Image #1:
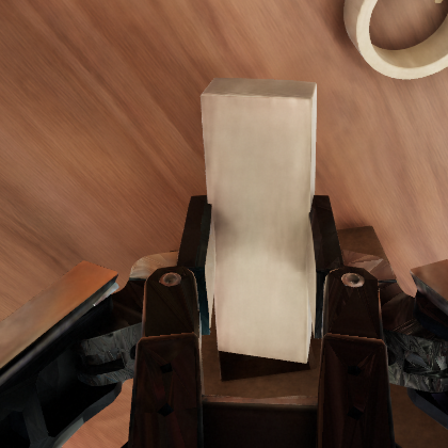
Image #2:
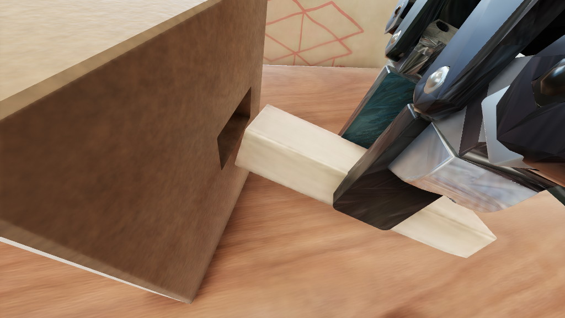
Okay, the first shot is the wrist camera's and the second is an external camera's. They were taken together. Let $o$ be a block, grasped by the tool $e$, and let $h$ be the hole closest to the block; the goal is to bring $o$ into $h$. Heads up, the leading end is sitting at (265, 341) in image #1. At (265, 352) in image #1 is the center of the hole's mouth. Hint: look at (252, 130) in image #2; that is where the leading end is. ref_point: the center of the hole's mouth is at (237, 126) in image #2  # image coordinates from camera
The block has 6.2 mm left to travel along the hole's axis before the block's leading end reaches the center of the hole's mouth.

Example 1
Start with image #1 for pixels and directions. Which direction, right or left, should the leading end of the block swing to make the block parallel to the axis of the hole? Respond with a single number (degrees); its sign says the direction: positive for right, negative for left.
1

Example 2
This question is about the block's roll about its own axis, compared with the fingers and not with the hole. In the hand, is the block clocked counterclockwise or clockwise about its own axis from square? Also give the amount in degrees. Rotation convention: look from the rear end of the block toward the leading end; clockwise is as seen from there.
clockwise, 10°

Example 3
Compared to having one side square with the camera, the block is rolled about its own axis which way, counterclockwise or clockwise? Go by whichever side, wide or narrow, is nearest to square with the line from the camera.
clockwise

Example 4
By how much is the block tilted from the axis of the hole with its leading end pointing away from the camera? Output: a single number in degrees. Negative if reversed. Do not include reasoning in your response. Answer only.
-9

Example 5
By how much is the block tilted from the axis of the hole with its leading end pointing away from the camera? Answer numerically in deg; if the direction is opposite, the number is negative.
-9

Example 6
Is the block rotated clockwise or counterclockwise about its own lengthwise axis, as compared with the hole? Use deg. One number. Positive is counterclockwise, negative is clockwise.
-18

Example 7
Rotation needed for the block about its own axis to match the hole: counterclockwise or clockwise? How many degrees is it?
counterclockwise, 18°

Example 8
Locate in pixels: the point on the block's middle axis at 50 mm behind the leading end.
(261, 213)

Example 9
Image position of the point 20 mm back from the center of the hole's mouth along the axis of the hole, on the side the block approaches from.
(262, 313)

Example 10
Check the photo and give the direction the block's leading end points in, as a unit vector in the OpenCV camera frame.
[0.06, 0.91, 0.42]

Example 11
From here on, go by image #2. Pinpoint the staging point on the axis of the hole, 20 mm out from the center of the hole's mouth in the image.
(286, 140)

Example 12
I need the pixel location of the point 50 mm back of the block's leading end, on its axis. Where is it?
(368, 180)

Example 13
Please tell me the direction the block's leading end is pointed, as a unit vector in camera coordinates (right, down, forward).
[-0.92, -0.39, -0.06]

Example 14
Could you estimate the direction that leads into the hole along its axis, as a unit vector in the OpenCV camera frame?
[-0.96, -0.27, 0.03]

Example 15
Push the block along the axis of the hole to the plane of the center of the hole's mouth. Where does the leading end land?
(236, 126)

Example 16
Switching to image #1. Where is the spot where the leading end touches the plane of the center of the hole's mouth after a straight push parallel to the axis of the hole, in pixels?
(266, 353)
